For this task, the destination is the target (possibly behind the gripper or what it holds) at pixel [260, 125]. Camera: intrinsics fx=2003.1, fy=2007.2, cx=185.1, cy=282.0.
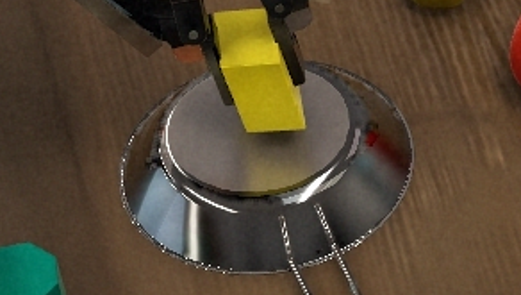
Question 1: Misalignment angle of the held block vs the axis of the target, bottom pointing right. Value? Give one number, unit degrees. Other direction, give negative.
10
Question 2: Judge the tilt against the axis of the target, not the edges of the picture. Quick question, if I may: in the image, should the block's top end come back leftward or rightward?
It should come back 10° rightward.
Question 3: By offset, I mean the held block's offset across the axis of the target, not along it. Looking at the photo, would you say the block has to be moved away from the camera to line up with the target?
No
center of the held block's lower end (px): [272, 103]
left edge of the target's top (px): [160, 140]
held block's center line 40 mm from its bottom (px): [246, 37]
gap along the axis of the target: 1.03 cm
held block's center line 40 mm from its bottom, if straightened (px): [263, 37]
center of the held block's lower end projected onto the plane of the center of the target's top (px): [274, 119]
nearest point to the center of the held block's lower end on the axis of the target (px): [257, 109]
